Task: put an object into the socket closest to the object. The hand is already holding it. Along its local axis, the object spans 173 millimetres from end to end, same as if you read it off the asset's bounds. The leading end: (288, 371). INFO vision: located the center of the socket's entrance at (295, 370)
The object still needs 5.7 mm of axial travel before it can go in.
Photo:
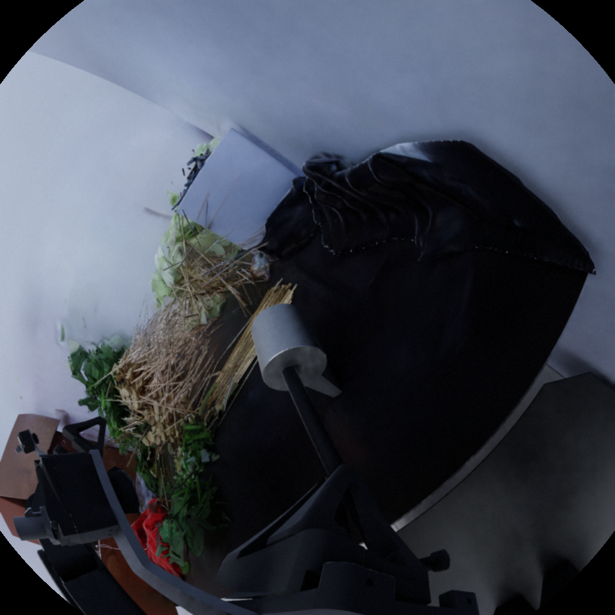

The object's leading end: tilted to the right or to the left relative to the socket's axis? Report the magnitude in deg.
Left, 3.7°
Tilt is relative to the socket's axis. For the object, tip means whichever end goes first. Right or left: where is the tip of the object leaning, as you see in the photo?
left
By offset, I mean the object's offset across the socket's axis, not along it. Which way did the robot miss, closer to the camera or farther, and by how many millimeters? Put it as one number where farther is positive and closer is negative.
-8.9 mm
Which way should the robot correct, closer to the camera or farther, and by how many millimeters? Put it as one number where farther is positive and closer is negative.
+8.9 mm
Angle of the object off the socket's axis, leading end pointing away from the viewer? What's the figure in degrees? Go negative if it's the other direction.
+2.6
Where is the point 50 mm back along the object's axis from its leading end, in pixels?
(312, 421)
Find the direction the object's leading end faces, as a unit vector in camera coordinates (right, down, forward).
[-0.36, -0.52, 0.77]
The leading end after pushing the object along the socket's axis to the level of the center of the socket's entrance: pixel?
(287, 366)
